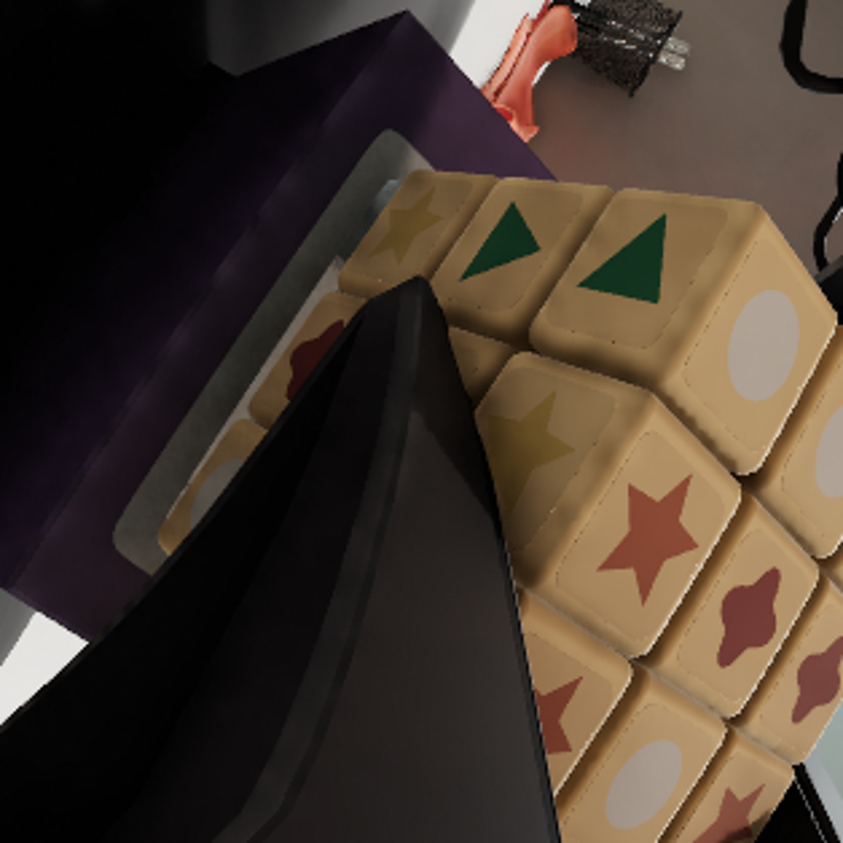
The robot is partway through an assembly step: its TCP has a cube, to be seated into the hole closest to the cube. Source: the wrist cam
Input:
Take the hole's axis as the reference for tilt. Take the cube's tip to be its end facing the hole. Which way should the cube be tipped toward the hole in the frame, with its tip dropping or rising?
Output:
dropping
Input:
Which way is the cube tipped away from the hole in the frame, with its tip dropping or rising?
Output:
rising
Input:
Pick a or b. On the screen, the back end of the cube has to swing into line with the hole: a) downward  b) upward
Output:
b
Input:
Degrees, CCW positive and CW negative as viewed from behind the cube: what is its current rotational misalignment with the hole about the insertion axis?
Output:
2.9°
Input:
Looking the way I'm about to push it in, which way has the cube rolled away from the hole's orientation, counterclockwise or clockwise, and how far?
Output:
Counterclockwise, 2.9°.
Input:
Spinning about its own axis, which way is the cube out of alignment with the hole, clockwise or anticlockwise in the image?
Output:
It's out anticlockwise.
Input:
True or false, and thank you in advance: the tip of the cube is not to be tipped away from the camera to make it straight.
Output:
True
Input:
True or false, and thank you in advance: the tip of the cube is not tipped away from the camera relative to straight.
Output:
False
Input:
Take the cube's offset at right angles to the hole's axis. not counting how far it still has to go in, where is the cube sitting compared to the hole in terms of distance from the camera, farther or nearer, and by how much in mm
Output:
nearer, 4.8 mm
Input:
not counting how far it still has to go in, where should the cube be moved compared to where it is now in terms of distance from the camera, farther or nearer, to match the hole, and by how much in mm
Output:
farther, 4.8 mm
